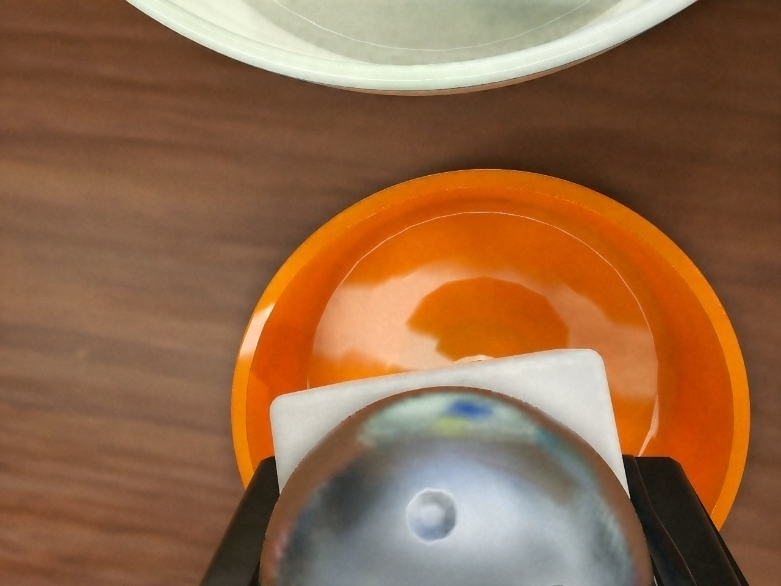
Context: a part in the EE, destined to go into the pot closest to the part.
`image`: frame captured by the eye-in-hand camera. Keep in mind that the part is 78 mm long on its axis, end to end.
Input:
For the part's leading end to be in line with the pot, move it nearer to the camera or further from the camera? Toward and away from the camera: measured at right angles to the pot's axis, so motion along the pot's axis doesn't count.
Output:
nearer
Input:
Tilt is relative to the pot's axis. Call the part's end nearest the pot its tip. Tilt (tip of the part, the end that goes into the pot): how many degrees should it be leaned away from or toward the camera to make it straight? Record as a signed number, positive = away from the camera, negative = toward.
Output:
-19.5°
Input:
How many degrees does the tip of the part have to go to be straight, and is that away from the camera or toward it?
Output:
19.5°, toward the camera
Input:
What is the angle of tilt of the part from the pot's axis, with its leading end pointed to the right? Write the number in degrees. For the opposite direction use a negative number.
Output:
0.5
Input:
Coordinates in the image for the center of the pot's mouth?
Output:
(482, 429)
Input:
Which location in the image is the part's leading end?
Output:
(470, 479)
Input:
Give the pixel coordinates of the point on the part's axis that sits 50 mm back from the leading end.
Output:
(461, 535)
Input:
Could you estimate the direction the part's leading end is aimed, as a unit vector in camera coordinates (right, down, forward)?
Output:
[0.12, 0.13, 0.98]
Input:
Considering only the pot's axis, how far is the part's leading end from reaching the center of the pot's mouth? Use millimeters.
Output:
19 mm
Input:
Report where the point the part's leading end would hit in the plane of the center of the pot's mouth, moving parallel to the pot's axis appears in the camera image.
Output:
(471, 432)
